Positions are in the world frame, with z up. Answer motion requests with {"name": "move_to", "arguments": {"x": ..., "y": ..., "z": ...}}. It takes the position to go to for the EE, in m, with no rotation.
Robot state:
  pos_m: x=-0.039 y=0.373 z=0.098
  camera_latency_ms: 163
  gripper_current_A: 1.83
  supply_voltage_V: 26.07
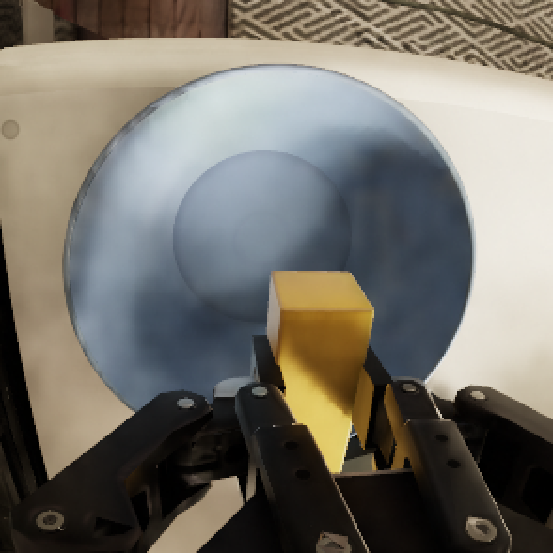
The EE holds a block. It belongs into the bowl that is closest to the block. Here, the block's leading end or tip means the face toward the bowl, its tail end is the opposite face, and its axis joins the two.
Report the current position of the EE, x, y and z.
x=-0.039 y=0.373 z=0.098
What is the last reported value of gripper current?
1.83 A
